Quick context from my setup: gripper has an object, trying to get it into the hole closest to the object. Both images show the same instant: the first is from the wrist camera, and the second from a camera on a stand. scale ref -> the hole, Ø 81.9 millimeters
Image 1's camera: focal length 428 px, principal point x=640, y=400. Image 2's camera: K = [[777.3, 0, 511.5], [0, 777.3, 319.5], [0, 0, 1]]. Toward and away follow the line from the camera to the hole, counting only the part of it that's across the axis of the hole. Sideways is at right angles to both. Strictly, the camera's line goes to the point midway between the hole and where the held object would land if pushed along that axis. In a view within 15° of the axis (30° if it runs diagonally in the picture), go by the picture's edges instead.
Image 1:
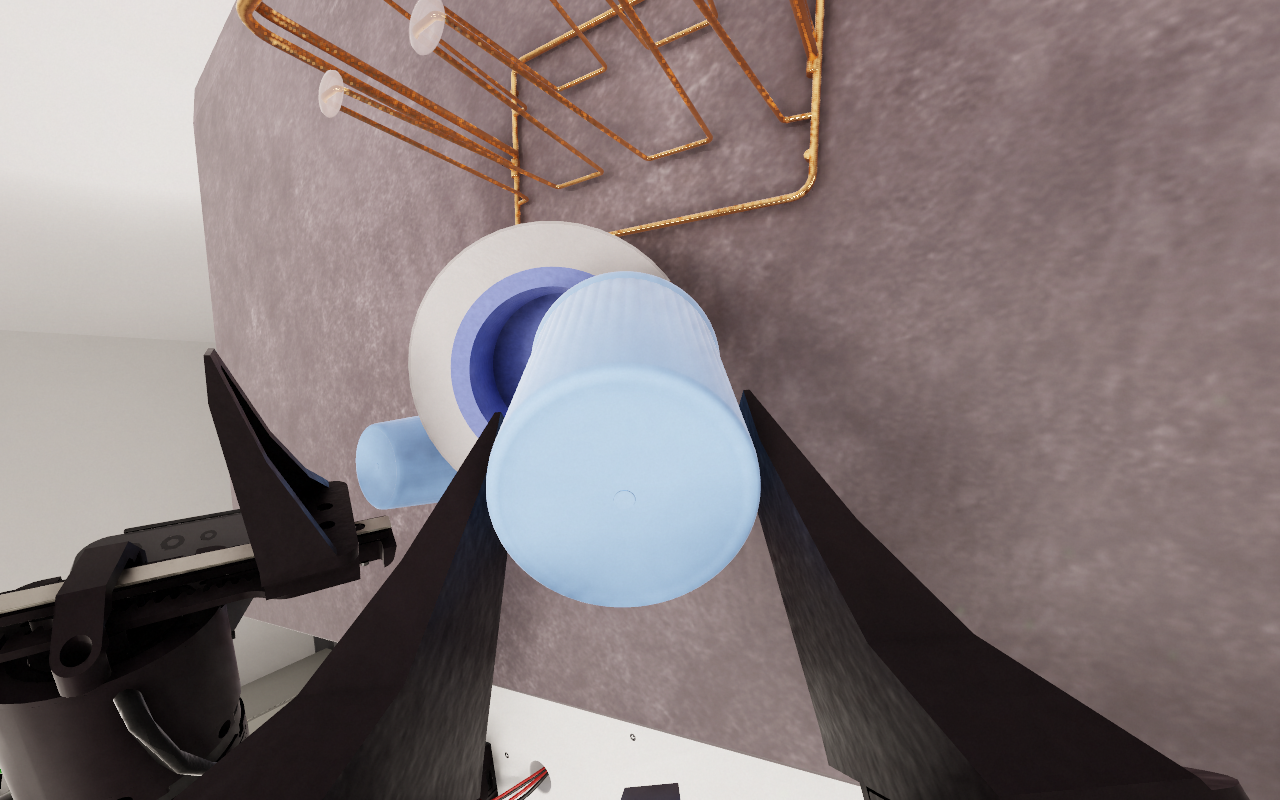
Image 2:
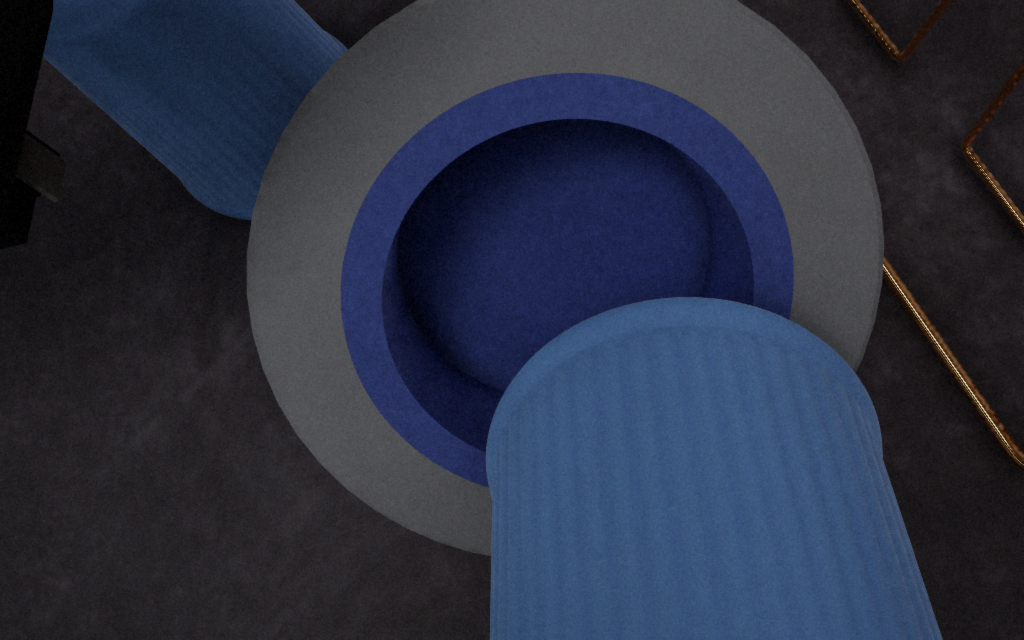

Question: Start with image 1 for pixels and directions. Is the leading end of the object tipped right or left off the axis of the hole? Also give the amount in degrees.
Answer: 0°

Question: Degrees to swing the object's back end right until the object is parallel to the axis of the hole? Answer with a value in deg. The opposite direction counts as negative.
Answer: 0

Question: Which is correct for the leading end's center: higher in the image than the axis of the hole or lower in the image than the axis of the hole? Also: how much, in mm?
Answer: higher, 4.9 mm

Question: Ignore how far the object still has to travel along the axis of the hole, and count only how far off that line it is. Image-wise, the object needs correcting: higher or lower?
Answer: Lower

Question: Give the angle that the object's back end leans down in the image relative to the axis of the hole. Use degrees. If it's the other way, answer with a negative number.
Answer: 9

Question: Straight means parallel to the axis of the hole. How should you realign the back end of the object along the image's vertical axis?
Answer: Tilt it up
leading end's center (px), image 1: x=626, y=368
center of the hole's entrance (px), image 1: x=555, y=374
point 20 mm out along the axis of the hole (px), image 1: x=548, y=379
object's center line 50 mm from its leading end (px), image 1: x=625, y=408
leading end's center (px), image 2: x=676, y=467
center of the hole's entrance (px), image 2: x=568, y=308
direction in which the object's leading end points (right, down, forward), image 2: [0.10, -0.46, 0.88]
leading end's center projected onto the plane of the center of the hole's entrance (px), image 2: x=654, y=414
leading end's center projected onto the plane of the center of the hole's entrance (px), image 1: x=626, y=364

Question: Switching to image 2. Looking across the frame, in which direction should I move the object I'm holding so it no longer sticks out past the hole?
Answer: To the left.

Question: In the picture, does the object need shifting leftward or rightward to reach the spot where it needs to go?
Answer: It needs shifting leftward.
